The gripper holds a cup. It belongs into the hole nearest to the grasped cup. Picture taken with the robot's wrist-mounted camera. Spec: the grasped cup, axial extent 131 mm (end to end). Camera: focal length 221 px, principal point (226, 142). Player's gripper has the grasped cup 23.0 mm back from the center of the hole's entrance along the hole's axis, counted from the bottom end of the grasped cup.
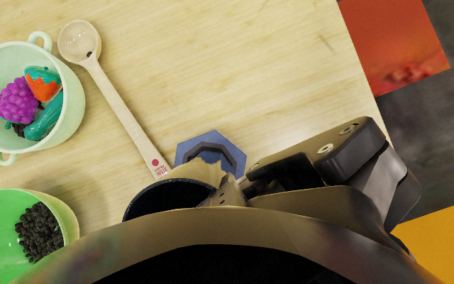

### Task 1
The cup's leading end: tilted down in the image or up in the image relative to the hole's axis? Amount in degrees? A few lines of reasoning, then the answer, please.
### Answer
Leading end at (210, 172)
50 mm back along its center line: (203, 188)
If it were straight, that would be at (202, 179)
The difference has a component of 9.4 px down in the image
At about 1.05 px/mm, that's 9.4 / 1.05 = 9.0 mm
Its rear end leans asin(9.0 / 50) = 10° that way, so its leading end points up in the image
So: Up, 10 degrees

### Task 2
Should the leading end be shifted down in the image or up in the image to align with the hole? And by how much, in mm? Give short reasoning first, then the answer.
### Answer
Leading end at (210, 172), hole at (208, 169)
Gap along the axis ≈ 23.0 mm
Pushed straight in, it lands at (213, 170)
Its miss has a component of 0.1 px down in the image
Scale that way ≈ 0.78 px/mm
Offset = 0.1 / 0.78 = 0.1 mm
So: Up, 0.1 mm

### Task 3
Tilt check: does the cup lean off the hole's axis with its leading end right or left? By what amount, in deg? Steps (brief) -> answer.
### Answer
Leading end at (210, 172)
50 mm back along its center line: (203, 188)
If it were straight, that would be at (202, 179)
The difference has a component of 1.4 px right
At about 1.03 px/mm, that's 1.4 / 1.03 = 1.4 mm
Its rear end leans asin(1.4 / 50) = 2° that way, so its leading end points left
So: Left, 2 degrees

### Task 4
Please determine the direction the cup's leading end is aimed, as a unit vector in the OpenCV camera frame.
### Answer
[0.05, -0.17, 0.98]

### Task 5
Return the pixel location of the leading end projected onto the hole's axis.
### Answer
(205, 172)
